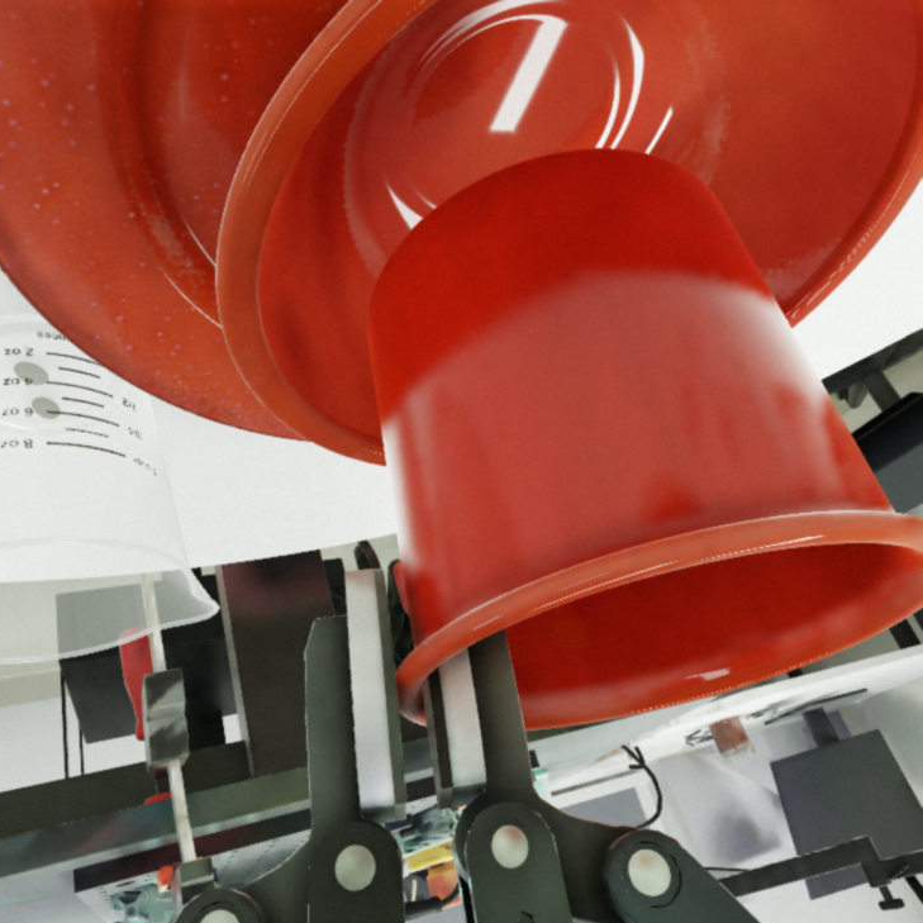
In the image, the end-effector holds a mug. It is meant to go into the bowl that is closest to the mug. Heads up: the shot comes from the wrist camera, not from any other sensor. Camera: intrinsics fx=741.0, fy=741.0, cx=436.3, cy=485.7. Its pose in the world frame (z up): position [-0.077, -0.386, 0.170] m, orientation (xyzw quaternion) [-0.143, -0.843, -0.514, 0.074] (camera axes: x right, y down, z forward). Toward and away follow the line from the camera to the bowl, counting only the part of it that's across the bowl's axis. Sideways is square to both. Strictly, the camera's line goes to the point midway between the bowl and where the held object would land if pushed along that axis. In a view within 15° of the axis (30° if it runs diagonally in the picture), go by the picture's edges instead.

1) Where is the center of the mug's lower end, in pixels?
(544, 303)
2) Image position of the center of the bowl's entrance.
(584, 277)
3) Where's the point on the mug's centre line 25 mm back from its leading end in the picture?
(574, 393)
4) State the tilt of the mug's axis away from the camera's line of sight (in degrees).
49
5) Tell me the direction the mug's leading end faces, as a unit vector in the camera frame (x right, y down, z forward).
[-0.17, -0.85, 0.49]
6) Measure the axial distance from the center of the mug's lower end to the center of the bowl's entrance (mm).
7.1
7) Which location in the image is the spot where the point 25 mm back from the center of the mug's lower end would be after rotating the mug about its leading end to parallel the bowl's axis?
(585, 392)
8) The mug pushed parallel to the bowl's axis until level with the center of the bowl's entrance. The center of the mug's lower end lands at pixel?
(534, 280)
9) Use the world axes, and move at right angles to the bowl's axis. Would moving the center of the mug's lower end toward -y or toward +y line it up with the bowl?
+y
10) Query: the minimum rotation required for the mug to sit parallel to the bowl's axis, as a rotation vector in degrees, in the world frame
[-2, -6, 0]
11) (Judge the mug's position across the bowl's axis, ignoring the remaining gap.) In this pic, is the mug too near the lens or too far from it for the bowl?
Too near
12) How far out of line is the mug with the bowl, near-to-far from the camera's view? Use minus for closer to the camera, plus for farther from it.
-7.7 mm
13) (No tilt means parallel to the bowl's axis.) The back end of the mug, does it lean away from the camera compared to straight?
No
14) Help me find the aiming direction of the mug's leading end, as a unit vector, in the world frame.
[-0.10, 0.04, -0.99]
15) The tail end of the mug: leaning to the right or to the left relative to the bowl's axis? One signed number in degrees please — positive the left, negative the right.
5
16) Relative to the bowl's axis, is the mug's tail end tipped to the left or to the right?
left
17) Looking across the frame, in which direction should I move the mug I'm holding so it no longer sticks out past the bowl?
To the right.
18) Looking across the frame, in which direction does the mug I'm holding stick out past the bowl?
To the left.
